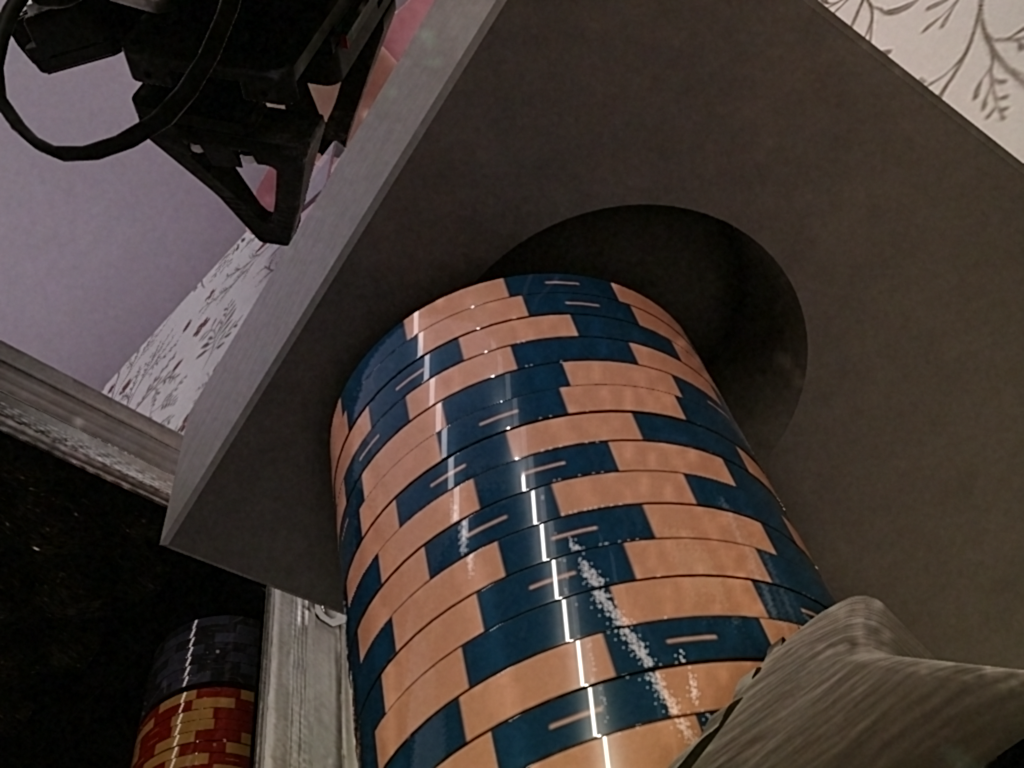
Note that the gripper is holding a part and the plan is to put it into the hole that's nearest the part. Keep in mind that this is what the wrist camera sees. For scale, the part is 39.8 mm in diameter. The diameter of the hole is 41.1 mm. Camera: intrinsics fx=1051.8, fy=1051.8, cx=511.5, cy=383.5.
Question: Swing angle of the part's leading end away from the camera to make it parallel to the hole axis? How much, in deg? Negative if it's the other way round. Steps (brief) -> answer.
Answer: If it were straight, the part would be seen about 34° from end-on
It's seen about 42° from end-on
Its tail end leans 42 - 34 = 8° farther from the camera, so its leading end points closer to the camera
Final answer: 8
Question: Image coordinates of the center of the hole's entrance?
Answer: (622, 387)
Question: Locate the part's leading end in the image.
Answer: (522, 435)
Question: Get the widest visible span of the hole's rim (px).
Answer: 387
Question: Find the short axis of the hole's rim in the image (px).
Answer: 322
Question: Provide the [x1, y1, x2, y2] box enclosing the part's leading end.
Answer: [331, 273, 704, 567]
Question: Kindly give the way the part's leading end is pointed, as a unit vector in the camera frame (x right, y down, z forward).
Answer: [-0.19, -0.61, 0.77]
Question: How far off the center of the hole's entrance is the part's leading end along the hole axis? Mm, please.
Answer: 3.3 mm
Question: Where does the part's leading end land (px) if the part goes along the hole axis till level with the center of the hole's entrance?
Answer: (517, 418)
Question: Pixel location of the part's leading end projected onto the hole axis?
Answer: (630, 403)
